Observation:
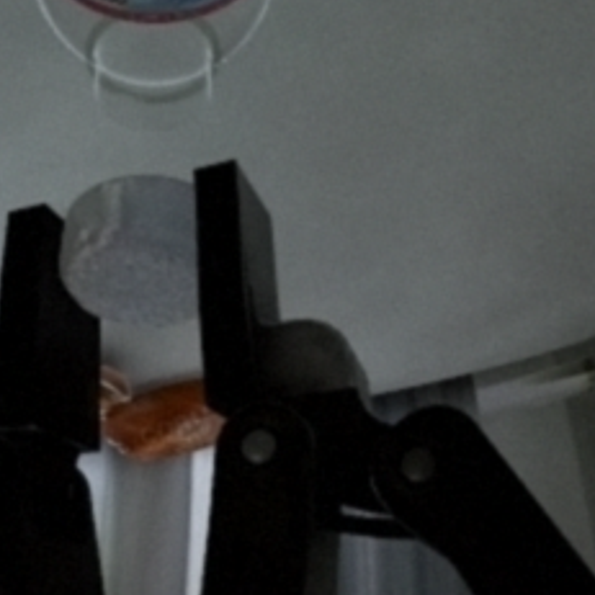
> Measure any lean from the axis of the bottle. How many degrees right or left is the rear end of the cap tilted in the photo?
2° left.

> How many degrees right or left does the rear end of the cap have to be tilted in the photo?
2° right.

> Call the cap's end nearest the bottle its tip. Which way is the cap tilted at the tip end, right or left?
Right

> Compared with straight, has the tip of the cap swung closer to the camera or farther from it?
farther

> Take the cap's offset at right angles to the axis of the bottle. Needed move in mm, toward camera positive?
2.3 mm

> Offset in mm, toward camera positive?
-2.3 mm

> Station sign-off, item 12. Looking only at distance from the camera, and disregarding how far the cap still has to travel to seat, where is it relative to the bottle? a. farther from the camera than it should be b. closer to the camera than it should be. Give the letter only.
a
